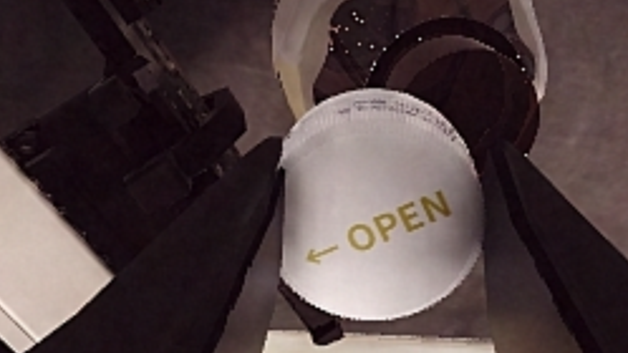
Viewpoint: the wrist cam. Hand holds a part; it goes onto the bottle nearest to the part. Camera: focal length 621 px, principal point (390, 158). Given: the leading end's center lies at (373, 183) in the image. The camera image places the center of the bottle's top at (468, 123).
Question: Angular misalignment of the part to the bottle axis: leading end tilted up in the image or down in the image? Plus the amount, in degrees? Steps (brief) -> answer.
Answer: Leading end at (373, 183)
10 mm back along its center line: (374, 211)
If it were straight, that would be at (383, 210)
The difference has a component of 1.3 px down in the image
At about 6.6 px/mm, that's 1.3 / 6.6 = 0.2 mm
Its back end leans asin(0.2 / 10) = 1° that way, so its leading end points up in the image
Answer: up, 1°
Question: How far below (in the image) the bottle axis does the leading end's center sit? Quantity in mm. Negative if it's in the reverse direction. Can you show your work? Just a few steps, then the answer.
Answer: Leading end at (373, 183), bottle at (468, 123)
Gap along the axis ≈ 6.0 mm
Pushed straight on, it lands at (368, 169)
Its miss has a component of 40.2 px down in the image
Scale that way ≈ 5.84 px/mm
Offset = 40.2 / 5.84 = 6.9 mm
Answer: 6.9
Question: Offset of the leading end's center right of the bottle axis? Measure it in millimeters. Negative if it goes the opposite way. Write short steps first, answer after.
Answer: Leading end at (373, 183), bottle at (468, 123)
Gap along the axis ≈ 6.0 mm
Pushed straight on, it lands at (368, 169)
Its miss has a component of 100.0 px left
Scale that way ≈ 6.04 px/mm
Offset = 100.0 / 6.04 = 16.6 mm
Answer: -16.6
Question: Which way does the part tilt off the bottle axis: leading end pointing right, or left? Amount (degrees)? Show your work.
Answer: Leading end at (373, 183)
10 mm back along its center line: (374, 211)
If it were straight, that would be at (383, 210)
The difference has a component of 9.7 px left
At about 7.17 px/mm, that's 9.7 / 7.17 = 1.4 mm
Its back end leans asin(1.4 / 10) = 8° that way, so its leading end points right
Answer: right, 8°
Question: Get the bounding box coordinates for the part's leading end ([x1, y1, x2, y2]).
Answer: [275, 88, 470, 268]
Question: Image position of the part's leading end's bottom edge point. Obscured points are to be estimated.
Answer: (374, 268)
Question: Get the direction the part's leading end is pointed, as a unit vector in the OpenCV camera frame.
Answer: [-0.03, -0.36, 0.93]
